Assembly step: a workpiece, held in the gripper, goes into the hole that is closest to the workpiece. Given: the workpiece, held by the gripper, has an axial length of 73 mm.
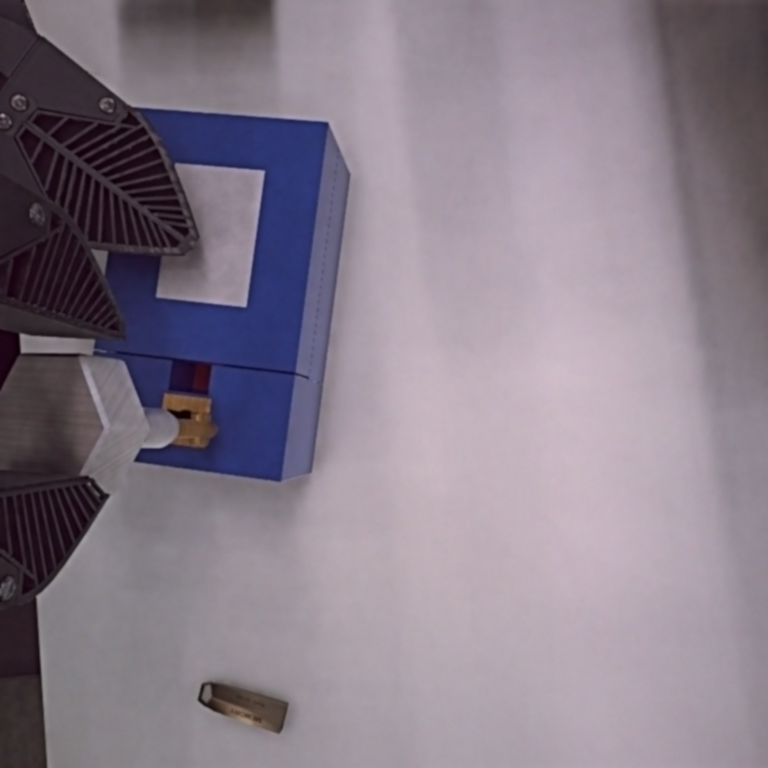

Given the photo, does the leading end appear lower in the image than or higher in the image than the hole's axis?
Lower

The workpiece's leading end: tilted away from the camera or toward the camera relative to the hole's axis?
Toward

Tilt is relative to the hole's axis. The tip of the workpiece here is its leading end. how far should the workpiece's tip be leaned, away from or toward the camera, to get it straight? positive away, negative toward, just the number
+15.0°

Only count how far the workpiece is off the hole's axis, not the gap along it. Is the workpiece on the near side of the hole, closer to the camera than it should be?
Yes

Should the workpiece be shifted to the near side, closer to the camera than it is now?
No
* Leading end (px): (214, 429)
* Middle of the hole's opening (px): (184, 420)
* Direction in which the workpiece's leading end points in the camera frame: [0.36, 0.08, 0.93]
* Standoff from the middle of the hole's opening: 7.1 mm
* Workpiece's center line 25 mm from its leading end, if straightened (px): (186, 429)
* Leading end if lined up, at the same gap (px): (176, 420)
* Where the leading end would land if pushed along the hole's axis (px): (221, 429)
